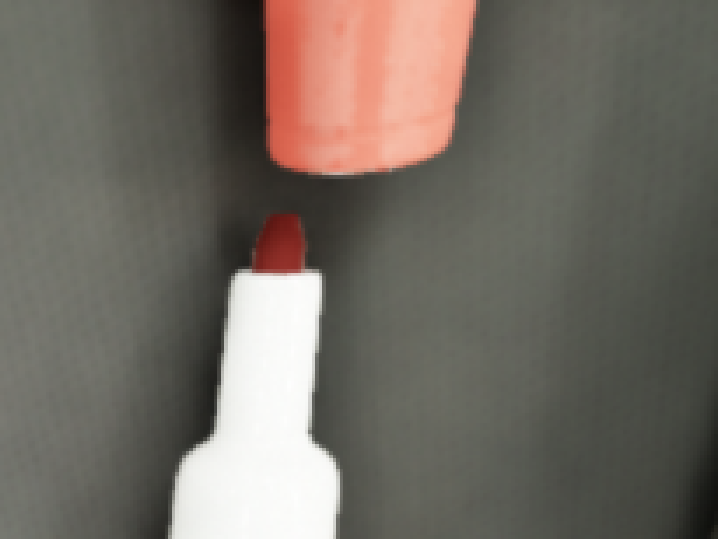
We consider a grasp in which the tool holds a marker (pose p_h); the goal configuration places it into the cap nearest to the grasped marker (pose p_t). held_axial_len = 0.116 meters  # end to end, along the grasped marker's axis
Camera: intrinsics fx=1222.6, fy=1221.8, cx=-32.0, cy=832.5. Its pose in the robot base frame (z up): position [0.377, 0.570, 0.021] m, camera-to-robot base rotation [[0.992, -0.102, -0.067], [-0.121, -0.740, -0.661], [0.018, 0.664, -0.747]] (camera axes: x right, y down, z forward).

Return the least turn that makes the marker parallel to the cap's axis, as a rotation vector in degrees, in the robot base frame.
[13, 0, 6]
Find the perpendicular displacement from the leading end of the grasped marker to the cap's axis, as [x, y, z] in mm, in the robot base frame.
[5.1, 0.0, 5.6]
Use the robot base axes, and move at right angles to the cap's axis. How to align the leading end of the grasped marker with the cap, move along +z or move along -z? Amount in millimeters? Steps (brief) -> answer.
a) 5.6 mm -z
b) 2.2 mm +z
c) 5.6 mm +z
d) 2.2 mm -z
Move right ≈ 6.3 mm, along [0.97, 0.00, 0.24]
Move farther from the camera ≈ -4.2 mm, along [0.24, 0.00, -0.97]
z: 6.3 × 0.24 + -4.2 × -0.97 = 5.6 mm
=> c
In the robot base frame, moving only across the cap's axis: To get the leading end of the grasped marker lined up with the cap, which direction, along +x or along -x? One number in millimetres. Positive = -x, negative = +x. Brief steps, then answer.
Move right ≈ 6.3 mm, along [0.97, 0.00, 0.24]
Move farther from the camera ≈ -4.2 mm, along [0.24, 0.00, -0.97]
x: 6.3 × 0.97 + -4.2 × 0.24 = 5.1 mm
=> -5.1
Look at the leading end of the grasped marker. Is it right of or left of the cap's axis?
Left
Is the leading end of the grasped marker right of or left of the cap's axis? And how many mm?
Left, 6.3 mm
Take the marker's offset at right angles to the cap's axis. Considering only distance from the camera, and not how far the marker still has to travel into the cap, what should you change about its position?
Move it closer to the camera
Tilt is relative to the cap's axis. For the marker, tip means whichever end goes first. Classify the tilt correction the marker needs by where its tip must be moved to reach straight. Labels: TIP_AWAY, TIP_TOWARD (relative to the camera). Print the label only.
TIP_TOWARD
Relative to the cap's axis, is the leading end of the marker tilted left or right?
Right
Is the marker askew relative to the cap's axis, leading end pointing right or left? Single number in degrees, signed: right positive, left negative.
3
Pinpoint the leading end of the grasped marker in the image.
(282, 215)
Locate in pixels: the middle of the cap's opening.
(357, 149)
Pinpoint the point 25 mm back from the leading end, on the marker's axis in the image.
(257, 478)
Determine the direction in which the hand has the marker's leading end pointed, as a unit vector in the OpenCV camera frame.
[-0.01, -0.88, -0.48]
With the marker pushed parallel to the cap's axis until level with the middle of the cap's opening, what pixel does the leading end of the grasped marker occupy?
(286, 142)
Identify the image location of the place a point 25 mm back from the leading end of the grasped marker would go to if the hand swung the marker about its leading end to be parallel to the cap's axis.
(271, 458)
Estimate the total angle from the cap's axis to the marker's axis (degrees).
15°
